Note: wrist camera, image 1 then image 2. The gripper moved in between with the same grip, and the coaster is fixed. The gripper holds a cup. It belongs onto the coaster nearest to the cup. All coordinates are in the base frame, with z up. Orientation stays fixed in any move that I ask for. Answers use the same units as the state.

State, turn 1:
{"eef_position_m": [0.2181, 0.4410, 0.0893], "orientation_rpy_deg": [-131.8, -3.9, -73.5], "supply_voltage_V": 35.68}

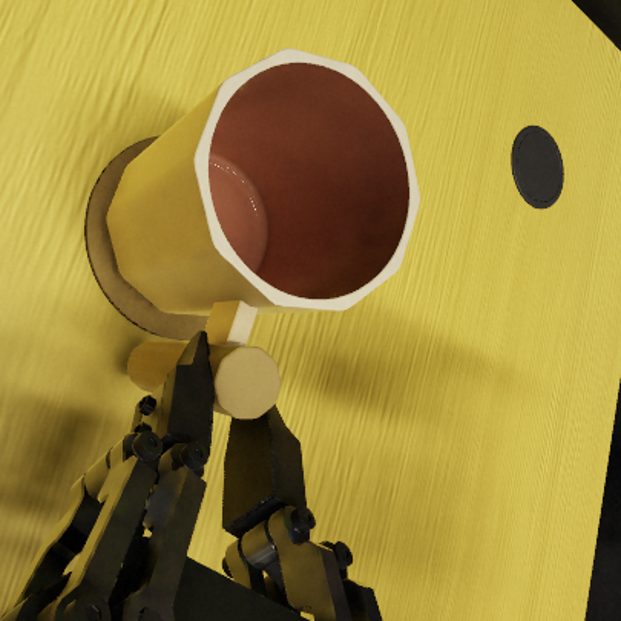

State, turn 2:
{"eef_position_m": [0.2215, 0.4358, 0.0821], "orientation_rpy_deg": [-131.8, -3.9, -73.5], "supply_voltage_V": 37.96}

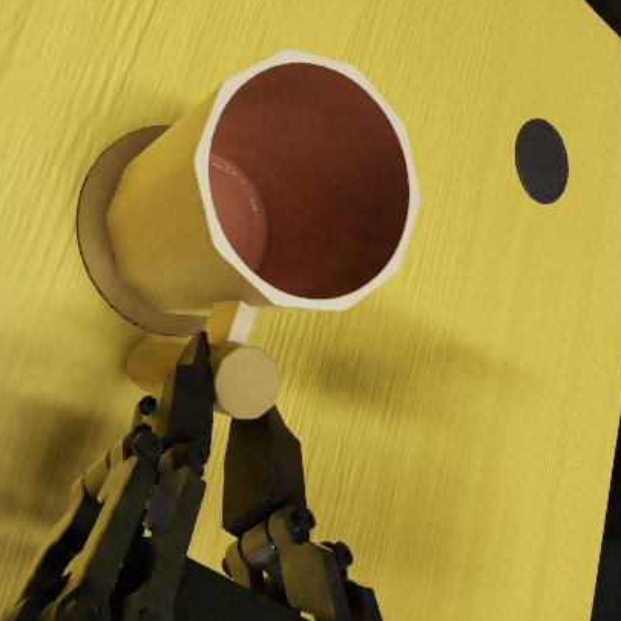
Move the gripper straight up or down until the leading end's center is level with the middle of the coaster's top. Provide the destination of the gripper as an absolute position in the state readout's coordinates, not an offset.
[0.2215, 0.4358, 0.0740]
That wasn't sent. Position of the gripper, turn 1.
[0.2181, 0.4410, 0.0893]
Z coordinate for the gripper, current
0.0821 m
